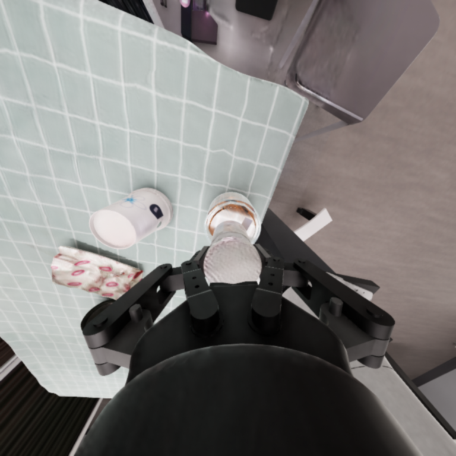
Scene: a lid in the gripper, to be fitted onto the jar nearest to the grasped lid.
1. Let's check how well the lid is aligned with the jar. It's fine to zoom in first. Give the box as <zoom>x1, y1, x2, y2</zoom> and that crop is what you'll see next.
<zoom>170, 210, 270, 310</zoom>
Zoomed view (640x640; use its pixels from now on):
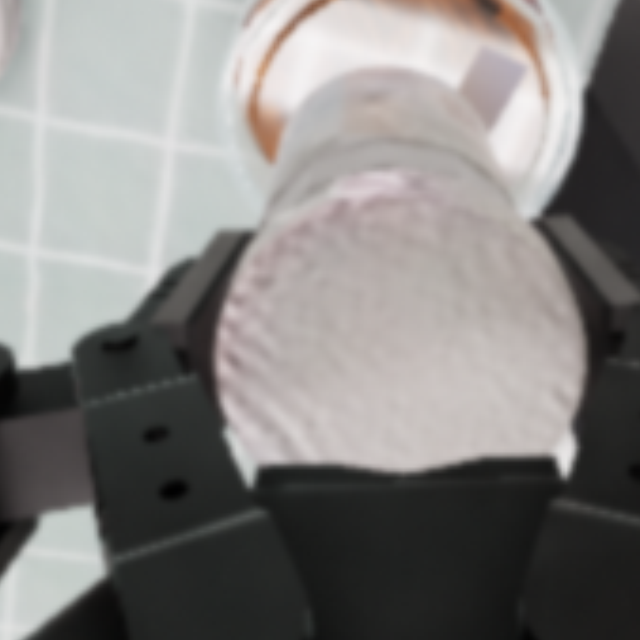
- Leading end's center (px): [398, 331]
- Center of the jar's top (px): [392, 285]
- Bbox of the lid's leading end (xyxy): [225, 169, 570, 475]
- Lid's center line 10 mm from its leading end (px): [399, 368]
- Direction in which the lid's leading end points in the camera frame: [0.00, -0.29, 0.96]
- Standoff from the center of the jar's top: 16.1 mm
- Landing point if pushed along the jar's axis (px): [393, 271]
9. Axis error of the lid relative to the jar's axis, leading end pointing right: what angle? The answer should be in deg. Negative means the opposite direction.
+1
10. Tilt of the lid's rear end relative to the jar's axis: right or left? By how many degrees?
Left, 1 degree
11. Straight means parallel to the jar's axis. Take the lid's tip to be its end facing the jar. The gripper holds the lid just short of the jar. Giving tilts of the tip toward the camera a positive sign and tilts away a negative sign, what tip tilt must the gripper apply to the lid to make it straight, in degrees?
+8°
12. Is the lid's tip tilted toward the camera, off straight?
No.
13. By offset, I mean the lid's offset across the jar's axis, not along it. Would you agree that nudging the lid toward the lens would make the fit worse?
Yes
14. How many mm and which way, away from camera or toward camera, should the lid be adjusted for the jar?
3.1 mm away from the camera.
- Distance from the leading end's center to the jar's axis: 3.1 mm
